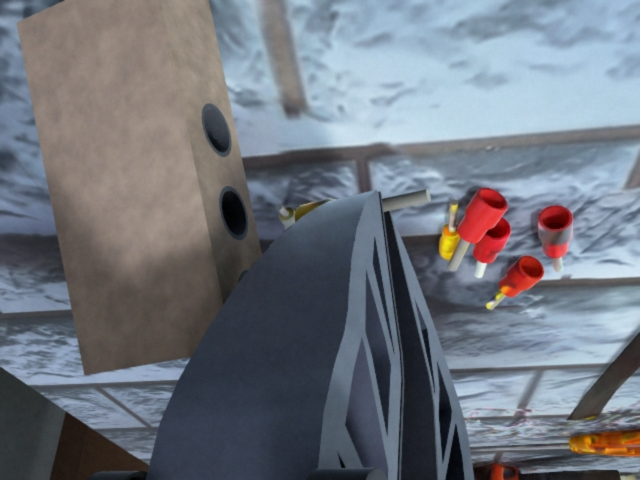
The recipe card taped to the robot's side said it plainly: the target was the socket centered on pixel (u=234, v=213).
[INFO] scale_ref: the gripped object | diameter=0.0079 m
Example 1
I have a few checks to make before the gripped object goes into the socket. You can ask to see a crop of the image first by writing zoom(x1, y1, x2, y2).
zoom(150, 90, 430, 370)
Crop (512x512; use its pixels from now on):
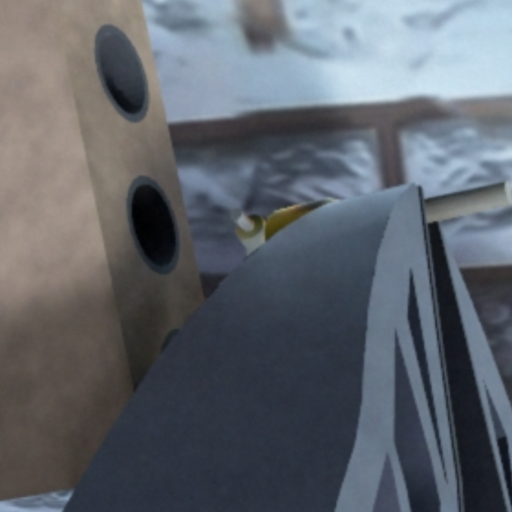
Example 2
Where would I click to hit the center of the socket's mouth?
(154, 225)
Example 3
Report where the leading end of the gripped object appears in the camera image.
(281, 245)
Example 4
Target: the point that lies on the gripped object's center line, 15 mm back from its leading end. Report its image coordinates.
(399, 216)
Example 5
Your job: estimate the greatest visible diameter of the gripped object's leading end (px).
69 px
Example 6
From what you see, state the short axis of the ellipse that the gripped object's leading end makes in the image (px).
32 px
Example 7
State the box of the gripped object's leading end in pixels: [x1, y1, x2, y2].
[263, 211, 298, 278]
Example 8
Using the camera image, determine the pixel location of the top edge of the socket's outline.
(143, 183)
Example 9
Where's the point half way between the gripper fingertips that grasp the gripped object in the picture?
(333, 222)
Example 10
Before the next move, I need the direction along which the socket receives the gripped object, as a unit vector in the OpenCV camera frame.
[-0.91, 0.21, 0.34]
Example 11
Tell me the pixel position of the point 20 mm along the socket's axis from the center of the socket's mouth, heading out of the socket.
(320, 181)
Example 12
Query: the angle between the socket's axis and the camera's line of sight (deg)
63°
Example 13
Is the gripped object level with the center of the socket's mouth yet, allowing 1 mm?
no
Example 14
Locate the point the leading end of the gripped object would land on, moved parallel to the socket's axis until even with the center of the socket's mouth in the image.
(201, 265)
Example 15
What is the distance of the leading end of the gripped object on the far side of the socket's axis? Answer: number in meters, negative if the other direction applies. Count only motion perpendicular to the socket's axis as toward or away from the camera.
+0.0090
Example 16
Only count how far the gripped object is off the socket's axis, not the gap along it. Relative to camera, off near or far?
Far
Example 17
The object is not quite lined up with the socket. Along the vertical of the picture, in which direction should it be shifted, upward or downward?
Upward
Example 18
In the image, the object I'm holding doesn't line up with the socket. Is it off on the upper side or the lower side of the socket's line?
lower
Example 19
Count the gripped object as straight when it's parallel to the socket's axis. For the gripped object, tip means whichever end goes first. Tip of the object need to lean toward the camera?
Yes
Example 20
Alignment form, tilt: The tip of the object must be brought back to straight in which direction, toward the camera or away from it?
The tip must be brought back 7° toward the camera.
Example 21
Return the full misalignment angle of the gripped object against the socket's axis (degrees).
7°
